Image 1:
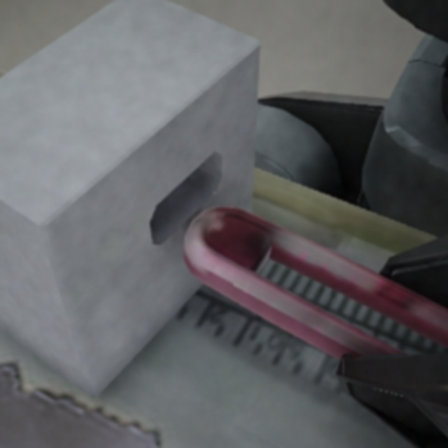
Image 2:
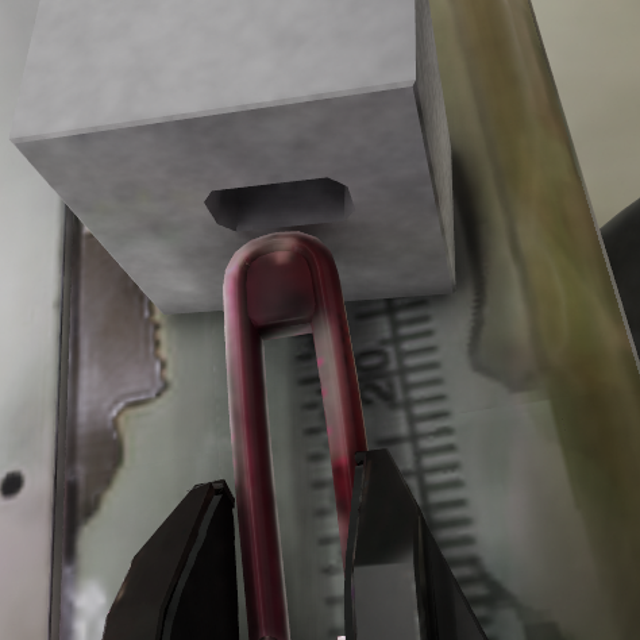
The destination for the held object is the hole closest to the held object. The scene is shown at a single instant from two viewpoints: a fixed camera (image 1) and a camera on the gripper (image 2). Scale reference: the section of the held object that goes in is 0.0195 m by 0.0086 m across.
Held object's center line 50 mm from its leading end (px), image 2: (309, 547)
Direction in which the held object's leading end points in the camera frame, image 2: [-0.08, -0.93, 0.36]
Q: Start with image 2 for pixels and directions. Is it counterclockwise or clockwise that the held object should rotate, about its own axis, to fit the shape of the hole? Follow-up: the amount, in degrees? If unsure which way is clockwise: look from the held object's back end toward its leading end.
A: Counterclockwise, 5°
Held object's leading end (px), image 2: (277, 238)
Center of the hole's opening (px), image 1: (187, 198)
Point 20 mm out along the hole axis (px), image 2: (272, 319)
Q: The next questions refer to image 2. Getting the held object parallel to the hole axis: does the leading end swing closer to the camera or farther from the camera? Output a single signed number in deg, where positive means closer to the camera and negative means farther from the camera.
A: -3
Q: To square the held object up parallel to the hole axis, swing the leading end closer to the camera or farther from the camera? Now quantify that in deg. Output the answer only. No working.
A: Farther, 3°
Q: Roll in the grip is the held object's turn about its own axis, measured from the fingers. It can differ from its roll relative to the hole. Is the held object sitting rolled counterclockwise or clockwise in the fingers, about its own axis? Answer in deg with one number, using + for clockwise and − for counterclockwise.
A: +6
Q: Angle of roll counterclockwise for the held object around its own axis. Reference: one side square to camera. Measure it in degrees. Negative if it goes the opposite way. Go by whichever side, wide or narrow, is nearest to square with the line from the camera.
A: +7
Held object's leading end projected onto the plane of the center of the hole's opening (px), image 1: (183, 222)
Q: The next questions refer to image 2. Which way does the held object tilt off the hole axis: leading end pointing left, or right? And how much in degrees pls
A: Left, 9°
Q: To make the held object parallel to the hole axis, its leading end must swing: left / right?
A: Right
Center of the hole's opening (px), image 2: (279, 206)
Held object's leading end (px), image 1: (191, 227)
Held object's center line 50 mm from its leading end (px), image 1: (415, 345)
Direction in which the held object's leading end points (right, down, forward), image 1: [-0.85, -0.44, 0.28]
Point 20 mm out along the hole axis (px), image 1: (268, 244)
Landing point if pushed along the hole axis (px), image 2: (278, 226)
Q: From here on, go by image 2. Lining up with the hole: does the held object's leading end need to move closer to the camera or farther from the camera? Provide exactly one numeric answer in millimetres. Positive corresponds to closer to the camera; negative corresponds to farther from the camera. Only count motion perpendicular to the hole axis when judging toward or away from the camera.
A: +6.3
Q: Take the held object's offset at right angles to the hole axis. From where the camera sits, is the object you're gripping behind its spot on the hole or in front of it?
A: Behind
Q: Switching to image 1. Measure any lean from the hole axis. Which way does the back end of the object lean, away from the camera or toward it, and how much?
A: Away from the camera, 9 degrees.
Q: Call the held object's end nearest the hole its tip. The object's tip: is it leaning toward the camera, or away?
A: toward
